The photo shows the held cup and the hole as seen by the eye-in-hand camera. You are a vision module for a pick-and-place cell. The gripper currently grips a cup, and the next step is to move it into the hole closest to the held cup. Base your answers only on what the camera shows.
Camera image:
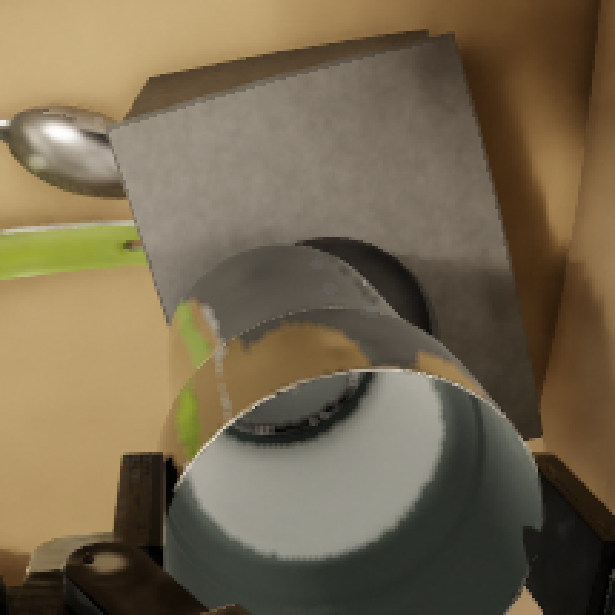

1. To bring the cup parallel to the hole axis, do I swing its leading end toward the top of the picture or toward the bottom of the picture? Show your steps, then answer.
Leading end at (275, 345)
50 mm back along its center line: (309, 429)
If it were straight, that would be at (286, 399)
The difference has a component of 30.0 px toward the bottom of the picture
At about 4.51 px/mm, that's 30.0 / 4.51 = 6.7 mm
Its rear end leans asin(6.7 / 50) = 8° that way, so its leading end points toward the top of the picture
=> Down

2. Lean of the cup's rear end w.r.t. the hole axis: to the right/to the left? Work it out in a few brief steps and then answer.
Leading end at (275, 345)
50 mm back along its center line: (309, 429)
If it were straight, that would be at (286, 399)
The difference has a component of 25.4 px to the right
At about 4.68 px/mm, that's 25.4 / 4.68 = 5.4 mm
Its rear end leans asin(5.4 / 50) = 6° that way, so its leading end points to the left
=> Right

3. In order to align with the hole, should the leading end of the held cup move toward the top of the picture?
No

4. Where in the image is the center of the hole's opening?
(331, 348)

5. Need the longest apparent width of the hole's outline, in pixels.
219

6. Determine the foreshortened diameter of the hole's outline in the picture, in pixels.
213

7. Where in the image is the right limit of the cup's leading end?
(370, 345)

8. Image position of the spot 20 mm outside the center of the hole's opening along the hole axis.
(339, 366)

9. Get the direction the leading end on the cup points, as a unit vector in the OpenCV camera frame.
[-0.01, -0.47, 0.88]

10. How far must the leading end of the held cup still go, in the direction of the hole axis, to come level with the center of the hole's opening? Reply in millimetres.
Hard to tell from nearly end-on: about 0 to 17 mm. A side view would settle it.

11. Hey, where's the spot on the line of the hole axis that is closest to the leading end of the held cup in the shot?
(333, 353)

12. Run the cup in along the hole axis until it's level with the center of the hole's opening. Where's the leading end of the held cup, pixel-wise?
(274, 339)
